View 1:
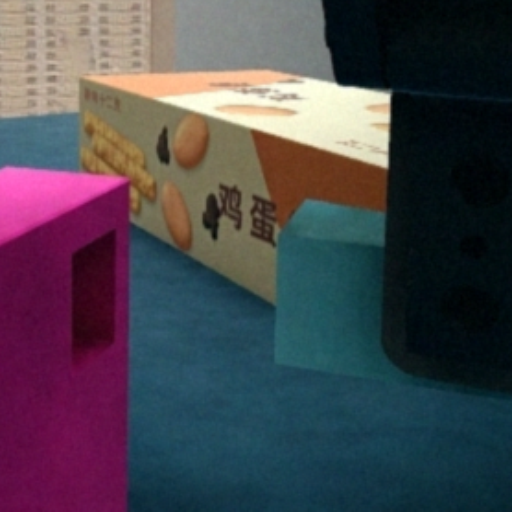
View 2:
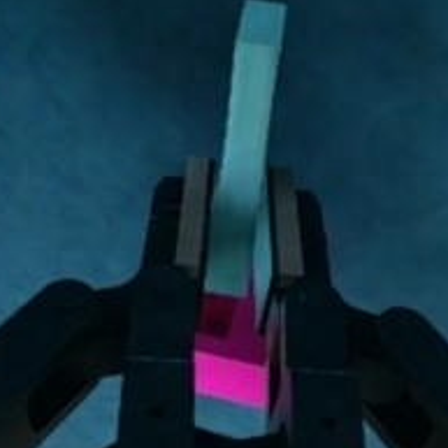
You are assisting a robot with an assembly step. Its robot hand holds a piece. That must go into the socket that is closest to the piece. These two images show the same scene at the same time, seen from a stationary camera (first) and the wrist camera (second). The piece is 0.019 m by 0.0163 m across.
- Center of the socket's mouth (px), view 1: (94, 300)
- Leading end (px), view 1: (290, 278)
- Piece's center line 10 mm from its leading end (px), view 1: (361, 288)
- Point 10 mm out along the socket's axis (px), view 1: (153, 308)
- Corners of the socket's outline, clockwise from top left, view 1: (71, 253), (115, 227), (114, 342), (71, 377)
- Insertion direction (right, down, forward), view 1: [-0.92, -0.08, 0.39]
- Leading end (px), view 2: (220, 266)
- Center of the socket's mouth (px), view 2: (207, 309)
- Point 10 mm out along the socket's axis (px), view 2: (209, 289)
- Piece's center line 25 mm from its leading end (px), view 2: (229, 201)
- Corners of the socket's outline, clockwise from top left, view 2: (189, 280), (239, 291), (226, 339), (173, 326)
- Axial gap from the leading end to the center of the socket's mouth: 32 mm
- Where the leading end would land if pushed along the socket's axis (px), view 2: (212, 333)
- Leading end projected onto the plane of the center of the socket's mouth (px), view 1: (84, 253)
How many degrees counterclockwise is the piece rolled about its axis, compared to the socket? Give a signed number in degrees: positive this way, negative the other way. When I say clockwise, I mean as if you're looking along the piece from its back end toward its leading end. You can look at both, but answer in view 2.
5
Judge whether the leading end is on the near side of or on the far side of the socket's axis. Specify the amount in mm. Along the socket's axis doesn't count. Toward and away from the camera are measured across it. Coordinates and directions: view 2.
9 mm to the near side
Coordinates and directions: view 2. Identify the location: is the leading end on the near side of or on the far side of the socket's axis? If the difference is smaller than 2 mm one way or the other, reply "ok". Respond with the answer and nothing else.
Near side
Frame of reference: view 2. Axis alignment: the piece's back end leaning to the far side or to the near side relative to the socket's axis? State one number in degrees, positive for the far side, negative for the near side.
1
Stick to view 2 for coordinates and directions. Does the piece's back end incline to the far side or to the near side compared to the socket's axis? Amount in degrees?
1° to the far side
